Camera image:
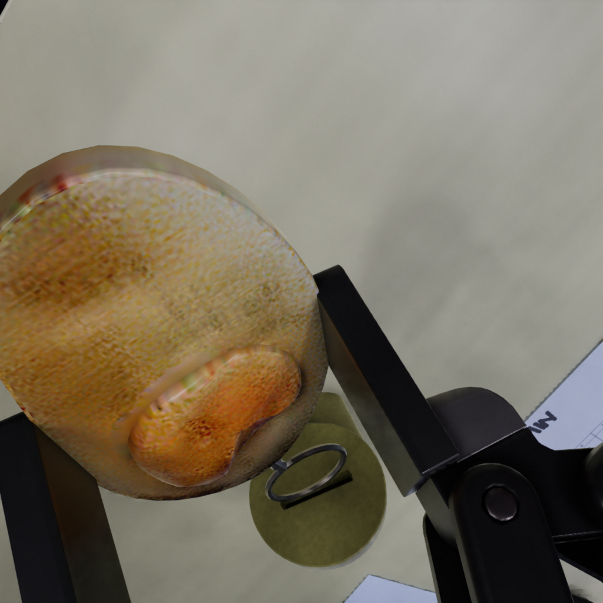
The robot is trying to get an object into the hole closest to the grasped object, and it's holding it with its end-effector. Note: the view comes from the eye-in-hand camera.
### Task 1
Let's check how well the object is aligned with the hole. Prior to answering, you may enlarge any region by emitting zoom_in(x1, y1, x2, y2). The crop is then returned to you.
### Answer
zoom_in(140, 270, 450, 580)
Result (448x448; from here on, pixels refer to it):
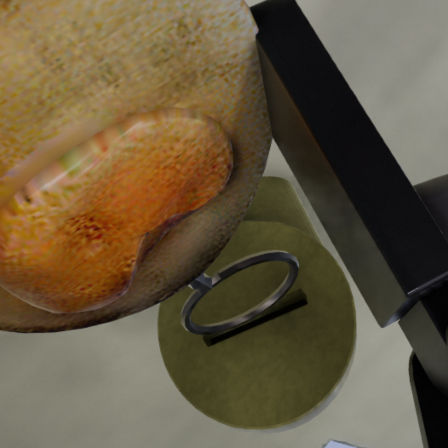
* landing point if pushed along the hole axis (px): (269, 341)
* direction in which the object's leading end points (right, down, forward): [0.21, 0.60, 0.77]

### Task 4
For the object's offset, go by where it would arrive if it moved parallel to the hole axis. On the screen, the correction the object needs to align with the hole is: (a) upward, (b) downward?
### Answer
(a) upward

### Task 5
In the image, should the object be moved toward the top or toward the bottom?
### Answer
Top

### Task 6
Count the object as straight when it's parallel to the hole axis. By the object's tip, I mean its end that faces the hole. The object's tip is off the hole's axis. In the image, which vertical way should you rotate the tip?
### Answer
Up
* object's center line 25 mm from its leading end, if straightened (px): (236, 287)
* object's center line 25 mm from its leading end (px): (228, 270)
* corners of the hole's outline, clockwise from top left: (200, 331), (302, 287), (309, 302), (205, 348)

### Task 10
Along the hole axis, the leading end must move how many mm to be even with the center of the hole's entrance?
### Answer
Hard to tell when looking along the axis: about 16 to 37 mm. A side view would help.

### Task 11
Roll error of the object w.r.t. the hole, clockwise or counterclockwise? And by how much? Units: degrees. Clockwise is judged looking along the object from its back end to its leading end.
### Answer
6.5° counterclockwise

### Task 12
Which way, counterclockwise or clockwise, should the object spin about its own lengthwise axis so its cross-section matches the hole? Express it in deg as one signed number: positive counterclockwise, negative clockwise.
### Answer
-6.5
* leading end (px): (253, 315)
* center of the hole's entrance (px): (254, 317)

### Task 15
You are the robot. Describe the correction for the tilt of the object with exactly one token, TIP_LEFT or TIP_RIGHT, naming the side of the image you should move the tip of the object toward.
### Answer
TIP_LEFT

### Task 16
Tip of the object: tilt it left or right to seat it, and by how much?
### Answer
Left by 3.7°
